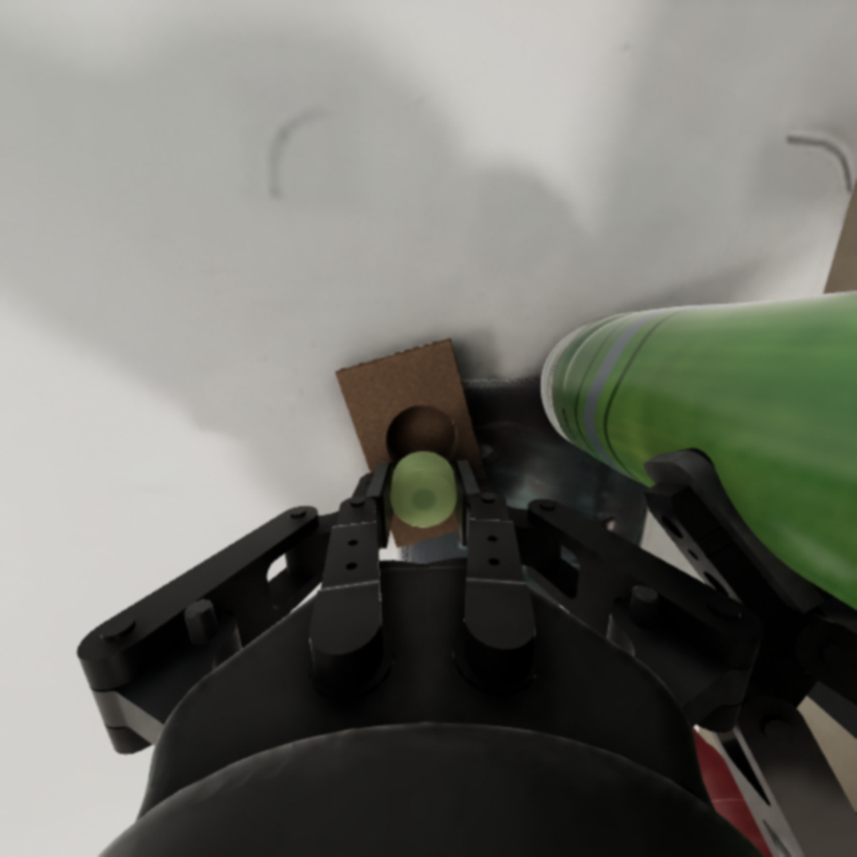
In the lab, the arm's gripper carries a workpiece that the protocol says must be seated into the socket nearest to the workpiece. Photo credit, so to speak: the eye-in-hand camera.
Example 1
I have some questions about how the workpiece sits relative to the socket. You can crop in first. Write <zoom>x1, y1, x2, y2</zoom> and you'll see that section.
<zoom>300, 370, 500, 570</zoom>
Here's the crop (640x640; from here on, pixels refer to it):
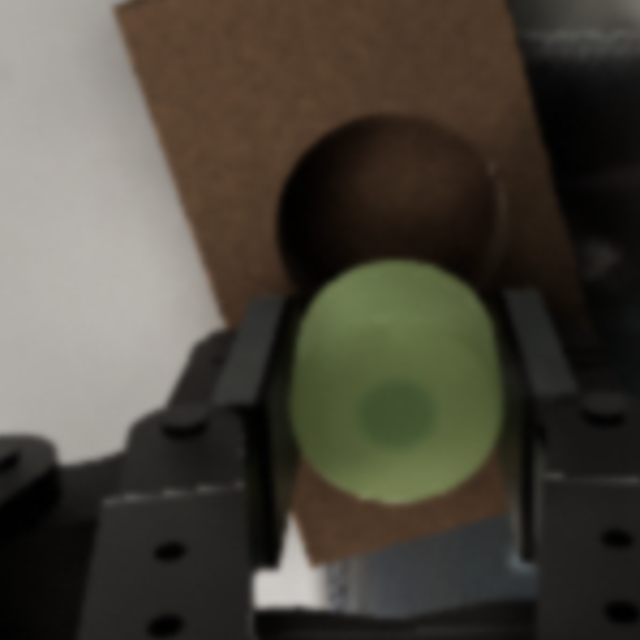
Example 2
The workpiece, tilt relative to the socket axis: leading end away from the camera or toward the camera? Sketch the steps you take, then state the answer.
If it were straight, the workpiece would be seen about 24° from end-on
It's seen about 27° from end-on
Its back end leans 27 - 24 = 3° away from the camera, so its leading end points toward the camera
Answer: Toward
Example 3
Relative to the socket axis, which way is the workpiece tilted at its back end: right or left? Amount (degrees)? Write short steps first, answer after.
Leading end at [396, 351]
10 mm back along its center line: [396, 384]
If it were straight, that would be at [400, 380]
The difference has a component of 4.8 px left
At about 7.25 px/mm, that's 4.8 / 7.25 = 0.7 mm
Its back end leans asin(0.7 / 10) = 4° that way, so its leading end points right
Answer: Left, 4°
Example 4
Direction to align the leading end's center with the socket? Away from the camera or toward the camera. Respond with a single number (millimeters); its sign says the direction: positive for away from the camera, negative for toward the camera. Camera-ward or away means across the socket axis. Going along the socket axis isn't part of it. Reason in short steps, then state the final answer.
Leading end at [396, 351], socket at [392, 227]
Gap along the axis ≈ 5.6 mm
Pushed straight in, it lands at [394, 336]
Its miss has a component of 108.0 px away from the camera
Scale that way ≈ 6.24 px/mm
Offset = 108.0 / 6.24 = 17.3 mm
Answer: -17.3
